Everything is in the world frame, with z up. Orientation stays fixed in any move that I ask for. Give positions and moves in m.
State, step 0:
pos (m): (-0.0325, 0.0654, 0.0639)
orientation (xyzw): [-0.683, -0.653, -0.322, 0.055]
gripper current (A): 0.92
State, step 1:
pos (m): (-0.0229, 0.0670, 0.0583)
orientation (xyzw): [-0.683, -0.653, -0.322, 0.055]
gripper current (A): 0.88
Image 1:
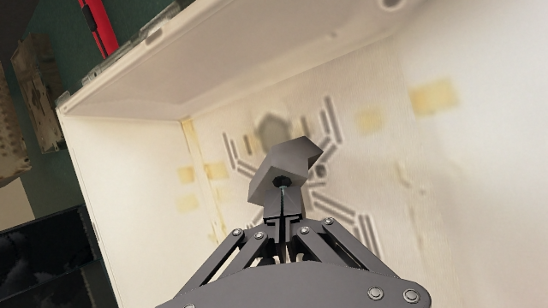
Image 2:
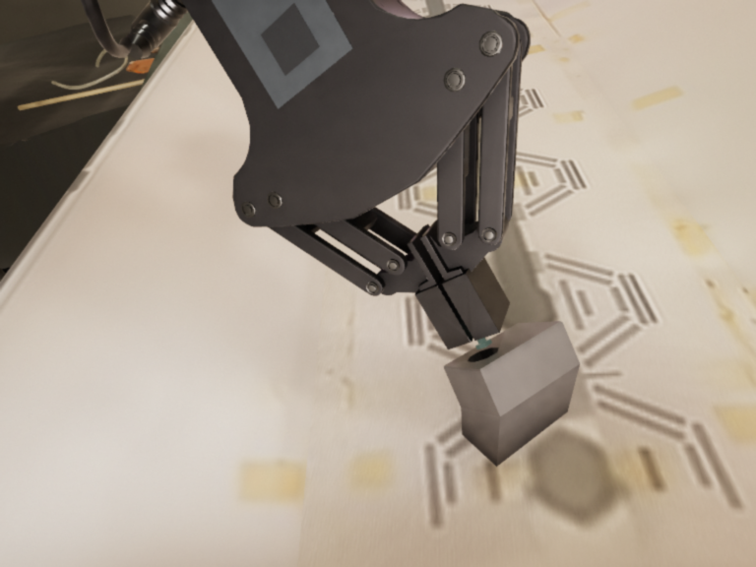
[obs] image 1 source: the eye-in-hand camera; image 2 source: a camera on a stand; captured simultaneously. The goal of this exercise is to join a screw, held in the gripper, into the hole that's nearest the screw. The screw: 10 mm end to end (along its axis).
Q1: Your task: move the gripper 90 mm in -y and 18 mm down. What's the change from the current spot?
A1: (0.0000, -0.0900, -0.0180)

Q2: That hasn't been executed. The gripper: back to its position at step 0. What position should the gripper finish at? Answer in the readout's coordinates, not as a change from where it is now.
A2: (-0.0325, 0.0654, 0.0639)

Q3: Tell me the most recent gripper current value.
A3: 0.88 A
